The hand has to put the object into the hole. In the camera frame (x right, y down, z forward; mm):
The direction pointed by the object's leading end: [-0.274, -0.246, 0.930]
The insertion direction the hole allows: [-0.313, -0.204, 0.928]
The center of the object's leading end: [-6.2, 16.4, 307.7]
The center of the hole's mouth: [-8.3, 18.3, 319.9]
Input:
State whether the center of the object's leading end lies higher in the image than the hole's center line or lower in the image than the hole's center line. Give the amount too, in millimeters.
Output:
higher, 4.5 mm
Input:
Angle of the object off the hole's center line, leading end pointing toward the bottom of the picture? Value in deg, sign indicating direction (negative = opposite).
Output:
-2
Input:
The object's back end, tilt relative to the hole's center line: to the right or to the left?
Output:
left
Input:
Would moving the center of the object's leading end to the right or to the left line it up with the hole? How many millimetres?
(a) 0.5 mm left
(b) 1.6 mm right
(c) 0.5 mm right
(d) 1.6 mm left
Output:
b
